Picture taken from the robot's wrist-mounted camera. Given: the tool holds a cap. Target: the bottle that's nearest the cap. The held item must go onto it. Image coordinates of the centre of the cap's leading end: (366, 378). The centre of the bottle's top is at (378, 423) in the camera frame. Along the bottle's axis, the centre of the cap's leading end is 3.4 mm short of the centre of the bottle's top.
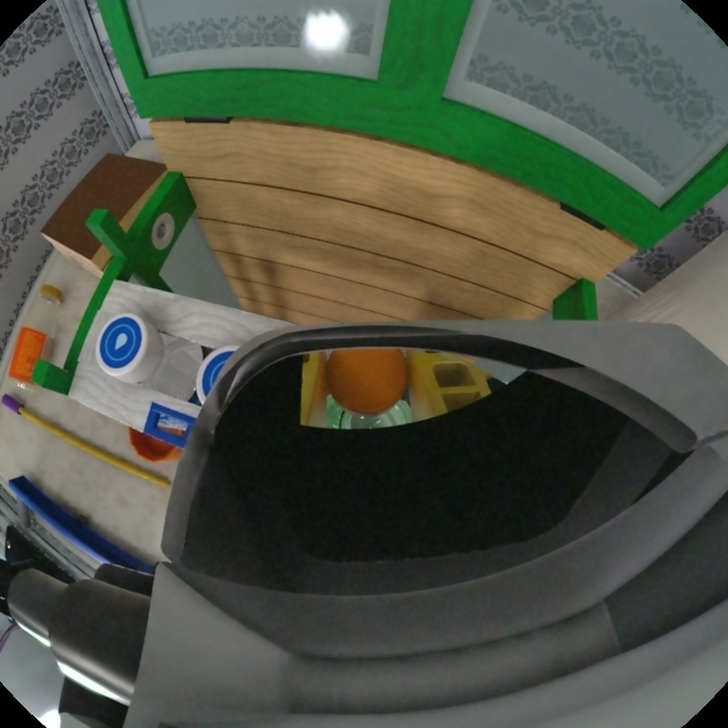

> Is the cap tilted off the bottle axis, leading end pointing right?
Yes

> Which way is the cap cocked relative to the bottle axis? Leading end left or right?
Right

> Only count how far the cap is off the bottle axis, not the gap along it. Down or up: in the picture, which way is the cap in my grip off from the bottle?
up

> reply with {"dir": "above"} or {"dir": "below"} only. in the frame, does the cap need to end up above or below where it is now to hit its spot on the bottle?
{"dir": "below"}

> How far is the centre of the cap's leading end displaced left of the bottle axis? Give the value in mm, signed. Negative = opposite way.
4.8

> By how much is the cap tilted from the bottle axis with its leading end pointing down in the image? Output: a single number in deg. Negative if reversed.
-2.1
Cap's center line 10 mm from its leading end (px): (367, 373)
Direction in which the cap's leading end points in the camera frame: [0.00, 0.23, 0.97]
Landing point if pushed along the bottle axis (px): (365, 380)
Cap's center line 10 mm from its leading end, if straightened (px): (369, 372)
